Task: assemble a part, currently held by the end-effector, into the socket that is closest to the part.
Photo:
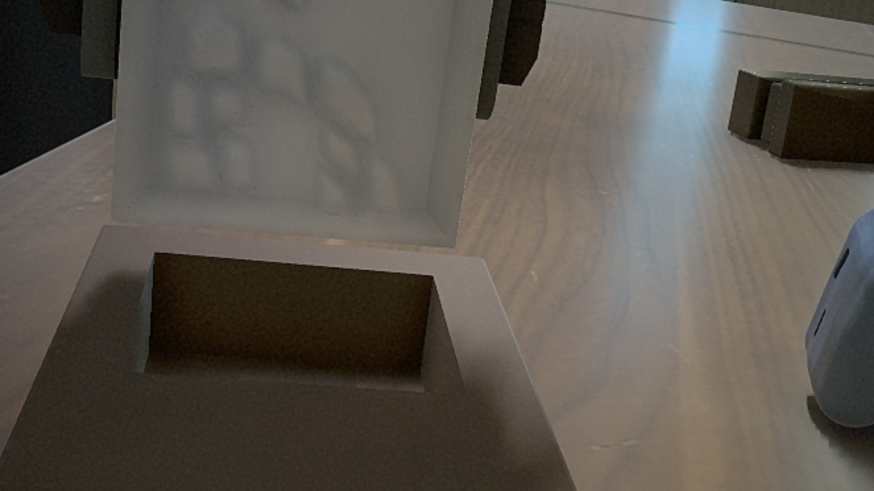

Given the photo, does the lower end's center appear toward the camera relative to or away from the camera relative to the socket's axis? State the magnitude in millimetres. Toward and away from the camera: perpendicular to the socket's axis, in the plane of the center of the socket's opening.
Away, 4 mm
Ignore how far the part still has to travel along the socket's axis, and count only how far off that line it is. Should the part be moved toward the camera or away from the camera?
toward the camera
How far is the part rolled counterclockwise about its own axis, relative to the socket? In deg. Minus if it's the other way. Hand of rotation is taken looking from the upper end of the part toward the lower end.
3
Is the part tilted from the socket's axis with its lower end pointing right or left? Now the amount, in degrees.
Left, 1°
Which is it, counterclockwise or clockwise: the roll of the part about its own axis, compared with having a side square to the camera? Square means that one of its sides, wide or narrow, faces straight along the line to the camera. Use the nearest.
Counterclockwise
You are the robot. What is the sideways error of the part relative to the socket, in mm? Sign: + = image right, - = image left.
-5 mm
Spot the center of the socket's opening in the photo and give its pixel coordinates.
(296, 316)
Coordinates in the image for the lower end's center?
(280, 187)
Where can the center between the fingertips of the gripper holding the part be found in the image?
(292, 67)
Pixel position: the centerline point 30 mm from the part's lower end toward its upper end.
(297, 14)
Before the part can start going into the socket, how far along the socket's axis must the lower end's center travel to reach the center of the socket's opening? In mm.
22 mm
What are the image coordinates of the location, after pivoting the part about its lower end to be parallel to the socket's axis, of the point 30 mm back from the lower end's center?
(295, 14)
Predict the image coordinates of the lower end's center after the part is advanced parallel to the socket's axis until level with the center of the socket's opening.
(269, 305)
